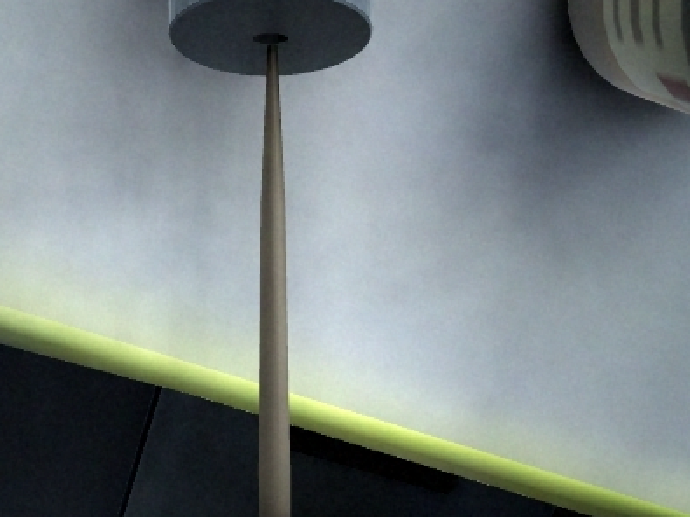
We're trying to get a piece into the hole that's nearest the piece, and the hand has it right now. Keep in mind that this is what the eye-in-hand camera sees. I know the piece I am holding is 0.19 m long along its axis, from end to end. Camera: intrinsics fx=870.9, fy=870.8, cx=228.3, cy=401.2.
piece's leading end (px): [272, 46]
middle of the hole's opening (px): [270, 38]
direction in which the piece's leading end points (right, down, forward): [-0.01, -1.00, -0.09]
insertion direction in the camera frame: [0.01, -1.00, 0.00]
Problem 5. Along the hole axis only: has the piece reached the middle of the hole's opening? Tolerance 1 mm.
yes
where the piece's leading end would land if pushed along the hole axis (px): [272, 44]
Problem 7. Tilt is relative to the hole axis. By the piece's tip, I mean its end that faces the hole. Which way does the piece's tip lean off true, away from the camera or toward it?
Toward
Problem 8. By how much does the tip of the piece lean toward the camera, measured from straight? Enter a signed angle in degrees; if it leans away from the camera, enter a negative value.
5°
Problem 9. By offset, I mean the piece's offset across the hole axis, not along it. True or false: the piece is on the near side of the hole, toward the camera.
False
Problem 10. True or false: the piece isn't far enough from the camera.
False
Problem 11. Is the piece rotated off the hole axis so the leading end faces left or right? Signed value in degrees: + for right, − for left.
-1
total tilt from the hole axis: 5°
